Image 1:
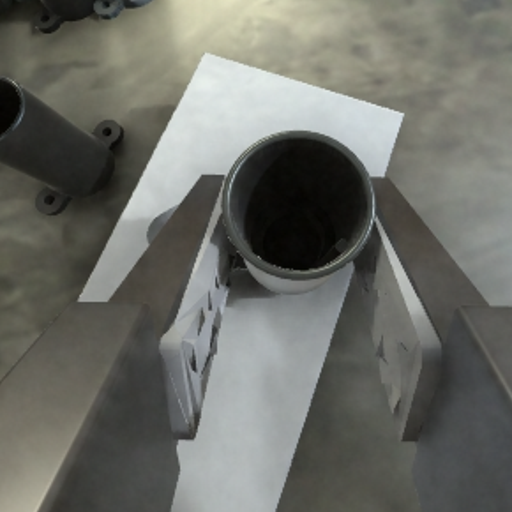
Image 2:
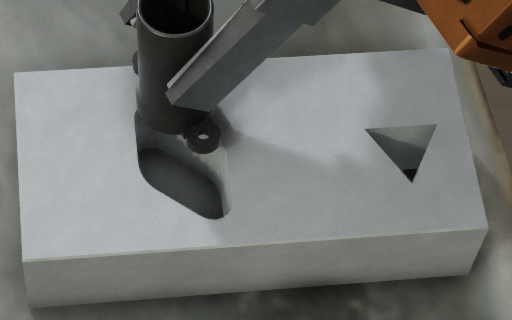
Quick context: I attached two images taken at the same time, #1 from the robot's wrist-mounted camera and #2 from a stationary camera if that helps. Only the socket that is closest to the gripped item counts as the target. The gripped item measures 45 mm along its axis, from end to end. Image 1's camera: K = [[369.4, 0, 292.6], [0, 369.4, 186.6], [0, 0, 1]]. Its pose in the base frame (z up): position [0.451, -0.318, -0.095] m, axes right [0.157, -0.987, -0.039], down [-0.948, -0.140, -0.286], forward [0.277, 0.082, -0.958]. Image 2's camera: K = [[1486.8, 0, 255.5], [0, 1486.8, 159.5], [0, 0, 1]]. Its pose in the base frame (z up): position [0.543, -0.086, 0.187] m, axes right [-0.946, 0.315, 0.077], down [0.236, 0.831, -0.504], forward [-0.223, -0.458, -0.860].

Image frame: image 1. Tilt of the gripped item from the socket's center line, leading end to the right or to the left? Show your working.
Leading end at [291, 246]
30 mm back along its center line: [295, 221]
If it were straight, that would be at [284, 223]
The difference has a component of 11.3 px to the right
At about 5.72 px/mm, that's 11.3 / 5.72 = 2.0 mm
Its back end leans asin(2.0 / 30) = 4° that way, so its leading end points to the left
Answer: Left
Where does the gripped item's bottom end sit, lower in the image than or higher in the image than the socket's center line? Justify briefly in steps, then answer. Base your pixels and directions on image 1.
Leading end at [291, 246], socket at [229, 226]
Gap along the axis ≈ 3.8 mm
Pushed straight in, it lands at [292, 248]
Its miss has a component of 22.0 px toward the bottom of the picture
Scale that way ≈ 3.76 px/mm
Offset = 22.0 / 3.76 = 5.9 mm
Answer: Lower
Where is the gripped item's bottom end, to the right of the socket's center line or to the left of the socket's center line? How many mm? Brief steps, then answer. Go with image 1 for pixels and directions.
Leading end at [291, 246], socket at [229, 226]
Gap along the axis ≈ 3.8 mm
Pushed straight in, it lands at [292, 248]
Its miss has a component of 63.0 px to the right
Scale that way ≈ 3.76 px/mm
Offset = 63.0 / 3.76 = 16.8 mm
Answer: Right, 16.8 mm
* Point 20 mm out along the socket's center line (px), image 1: [211, 209]
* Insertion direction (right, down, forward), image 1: [0.04, 0.29, 0.96]
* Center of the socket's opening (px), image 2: [182, 159]
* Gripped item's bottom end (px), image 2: [175, 102]
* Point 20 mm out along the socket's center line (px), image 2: [185, 123]
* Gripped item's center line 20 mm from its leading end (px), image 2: [175, 61]
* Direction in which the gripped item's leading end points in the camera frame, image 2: [-0.04, 0.55, 0.83]
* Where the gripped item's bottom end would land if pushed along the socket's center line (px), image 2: [175, 108]
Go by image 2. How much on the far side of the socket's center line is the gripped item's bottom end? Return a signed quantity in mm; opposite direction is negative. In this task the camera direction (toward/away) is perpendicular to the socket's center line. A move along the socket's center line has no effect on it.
+17.5
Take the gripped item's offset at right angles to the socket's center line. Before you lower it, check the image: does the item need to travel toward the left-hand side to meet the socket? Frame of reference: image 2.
No
